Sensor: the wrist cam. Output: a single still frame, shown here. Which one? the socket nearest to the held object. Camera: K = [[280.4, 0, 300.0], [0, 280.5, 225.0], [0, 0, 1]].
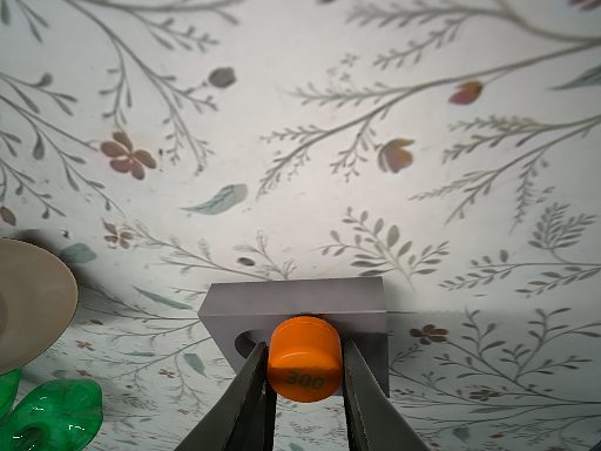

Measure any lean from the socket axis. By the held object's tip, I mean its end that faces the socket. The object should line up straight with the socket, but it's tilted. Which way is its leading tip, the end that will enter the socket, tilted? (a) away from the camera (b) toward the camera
a
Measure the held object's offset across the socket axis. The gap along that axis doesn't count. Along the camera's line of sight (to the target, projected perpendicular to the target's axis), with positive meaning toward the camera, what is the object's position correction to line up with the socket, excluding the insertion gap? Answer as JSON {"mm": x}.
{"mm": -23.1}
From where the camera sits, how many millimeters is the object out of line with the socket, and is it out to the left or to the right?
16.2 mm, to the right
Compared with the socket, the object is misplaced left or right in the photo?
Right
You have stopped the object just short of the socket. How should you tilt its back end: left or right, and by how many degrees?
Left, 3°
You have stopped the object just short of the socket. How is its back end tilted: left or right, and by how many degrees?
Right, 3°
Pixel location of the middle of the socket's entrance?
(269, 350)
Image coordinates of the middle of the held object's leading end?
(305, 343)
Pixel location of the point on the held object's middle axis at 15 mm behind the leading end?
(304, 373)
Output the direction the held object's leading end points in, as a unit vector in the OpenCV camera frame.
[0.03, -0.39, 0.92]
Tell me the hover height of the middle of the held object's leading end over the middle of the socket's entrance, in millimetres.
6.4 mm
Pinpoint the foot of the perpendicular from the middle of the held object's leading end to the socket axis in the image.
(266, 362)
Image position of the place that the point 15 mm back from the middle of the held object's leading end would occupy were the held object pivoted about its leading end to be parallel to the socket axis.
(301, 378)
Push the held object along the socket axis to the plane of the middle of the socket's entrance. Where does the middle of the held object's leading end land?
(307, 330)
